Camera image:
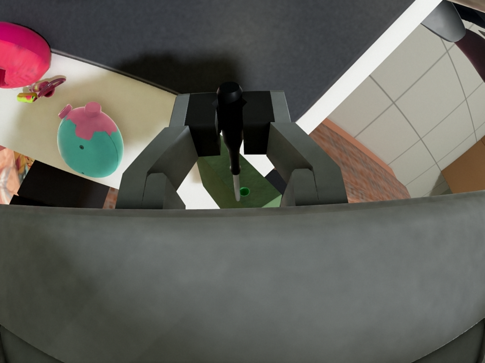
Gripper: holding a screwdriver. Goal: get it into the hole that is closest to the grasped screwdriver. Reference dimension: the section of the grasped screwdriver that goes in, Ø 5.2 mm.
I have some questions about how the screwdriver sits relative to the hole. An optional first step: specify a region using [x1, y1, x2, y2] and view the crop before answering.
[180, 150, 280, 250]
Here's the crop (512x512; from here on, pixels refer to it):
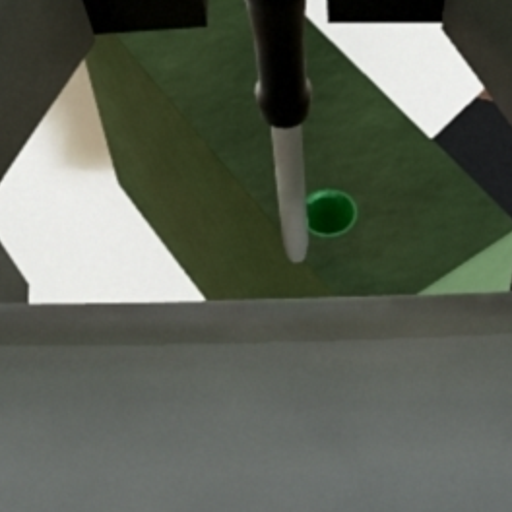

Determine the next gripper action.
Swing the screwdriver's tail end 8° away from the viewer, pivoting on its leading end. Move the screwdriver 4 mm to the right and 7 mm away from the viewer. Then guide it straight in.
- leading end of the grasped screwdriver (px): [297, 259]
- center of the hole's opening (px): [328, 212]
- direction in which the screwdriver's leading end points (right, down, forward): [0.02, 0.50, 0.86]
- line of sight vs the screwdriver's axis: 25°

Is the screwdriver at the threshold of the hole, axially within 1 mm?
yes
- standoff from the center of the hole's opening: 0 mm
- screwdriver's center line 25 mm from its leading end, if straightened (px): [287, 136]
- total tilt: 8°
